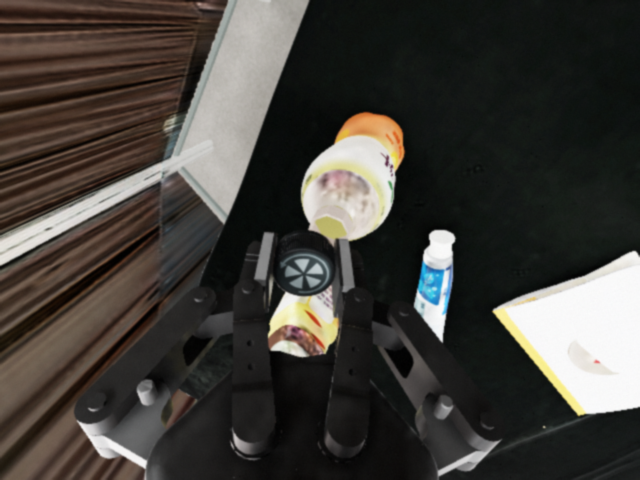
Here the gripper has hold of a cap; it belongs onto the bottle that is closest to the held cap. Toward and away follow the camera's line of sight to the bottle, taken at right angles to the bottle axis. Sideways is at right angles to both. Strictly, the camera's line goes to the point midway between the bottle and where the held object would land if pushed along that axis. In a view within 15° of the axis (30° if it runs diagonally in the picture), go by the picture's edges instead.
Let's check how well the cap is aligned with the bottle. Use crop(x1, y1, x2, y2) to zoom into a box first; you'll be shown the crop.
crop(250, 180, 380, 310)
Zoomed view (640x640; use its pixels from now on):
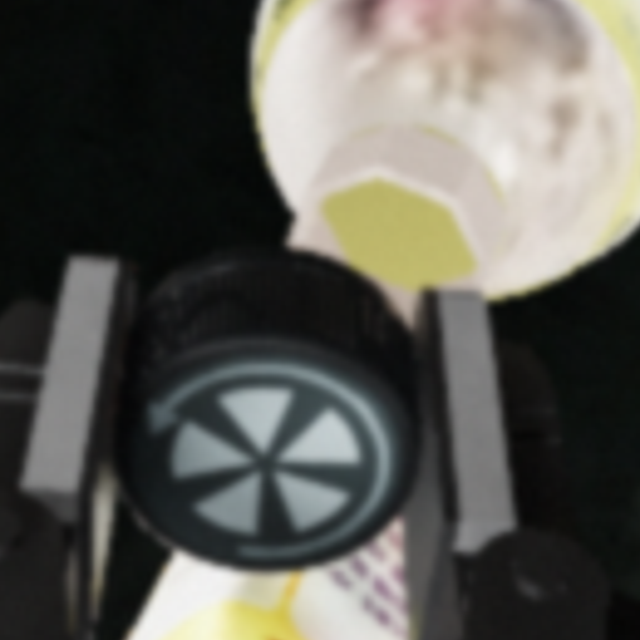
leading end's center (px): (270, 369)
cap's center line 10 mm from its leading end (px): (267, 425)
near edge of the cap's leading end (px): (325, 253)
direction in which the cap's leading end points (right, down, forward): [-0.01, -0.55, 0.84]
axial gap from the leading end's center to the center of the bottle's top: 28.5 mm
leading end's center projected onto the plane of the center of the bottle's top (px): (339, 243)
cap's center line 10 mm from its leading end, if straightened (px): (241, 421)
